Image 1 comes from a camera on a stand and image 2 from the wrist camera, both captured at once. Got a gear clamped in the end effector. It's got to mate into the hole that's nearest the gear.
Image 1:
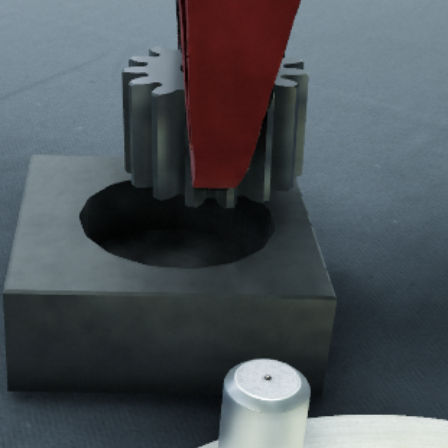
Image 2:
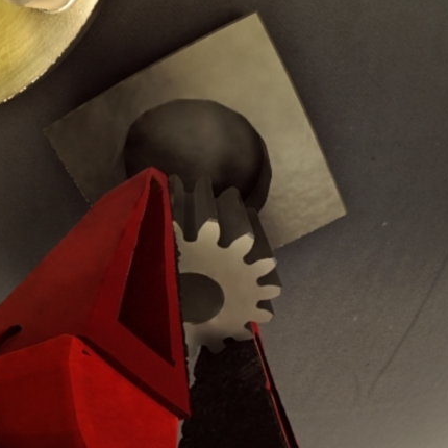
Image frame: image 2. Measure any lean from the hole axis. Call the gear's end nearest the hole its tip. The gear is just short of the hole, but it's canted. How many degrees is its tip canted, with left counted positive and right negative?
+3°
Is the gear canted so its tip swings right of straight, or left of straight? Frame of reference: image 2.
Left
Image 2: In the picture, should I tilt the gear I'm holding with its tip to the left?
No
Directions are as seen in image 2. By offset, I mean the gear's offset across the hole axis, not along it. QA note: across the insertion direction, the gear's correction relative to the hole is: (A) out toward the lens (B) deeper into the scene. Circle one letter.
A
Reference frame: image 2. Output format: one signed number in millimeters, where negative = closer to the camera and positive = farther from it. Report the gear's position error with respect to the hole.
17.4
